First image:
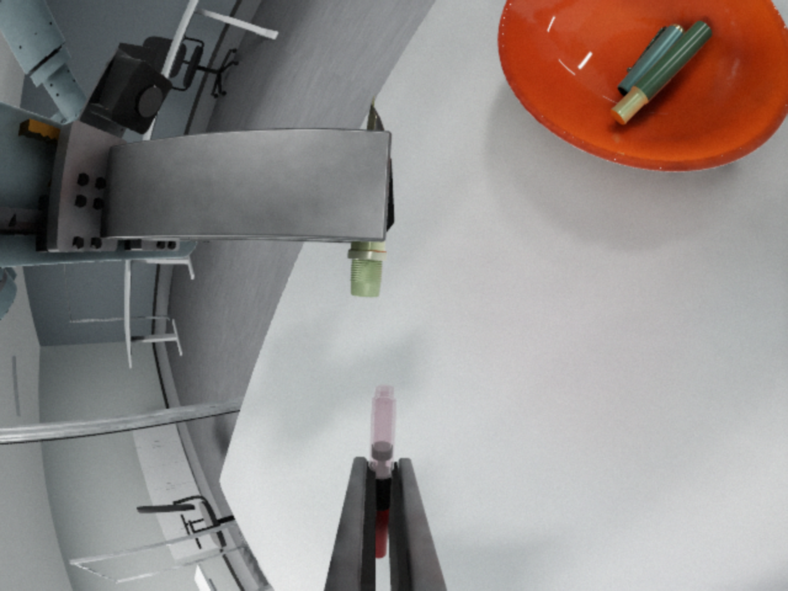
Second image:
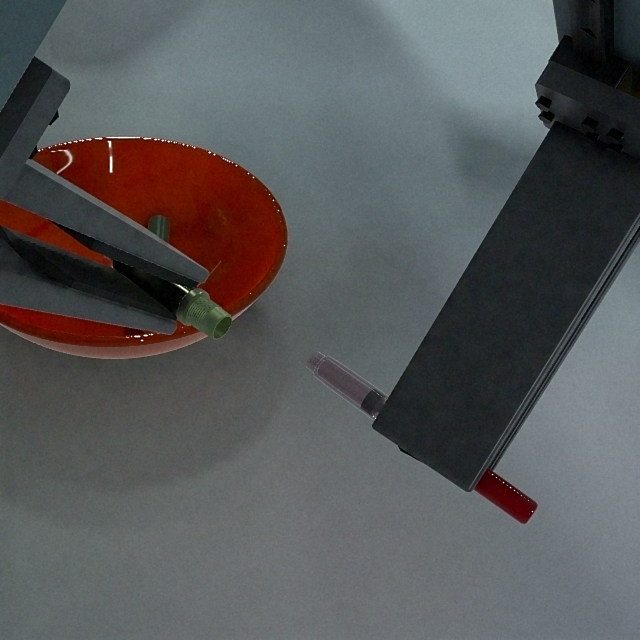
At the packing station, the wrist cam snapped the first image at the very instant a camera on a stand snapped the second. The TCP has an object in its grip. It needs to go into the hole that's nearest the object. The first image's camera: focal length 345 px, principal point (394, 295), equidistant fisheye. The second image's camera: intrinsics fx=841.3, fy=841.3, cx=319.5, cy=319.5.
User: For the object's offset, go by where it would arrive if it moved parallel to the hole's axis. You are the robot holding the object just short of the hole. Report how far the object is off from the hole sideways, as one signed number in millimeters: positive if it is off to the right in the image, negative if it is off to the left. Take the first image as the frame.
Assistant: +7 mm

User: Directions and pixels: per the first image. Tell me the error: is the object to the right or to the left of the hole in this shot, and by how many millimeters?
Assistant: To the right, 7 millimeters

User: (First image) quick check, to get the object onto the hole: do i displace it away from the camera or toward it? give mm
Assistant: away from the camera, 6 mm

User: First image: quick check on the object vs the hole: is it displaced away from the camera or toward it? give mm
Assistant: toward the camera, 6 mm
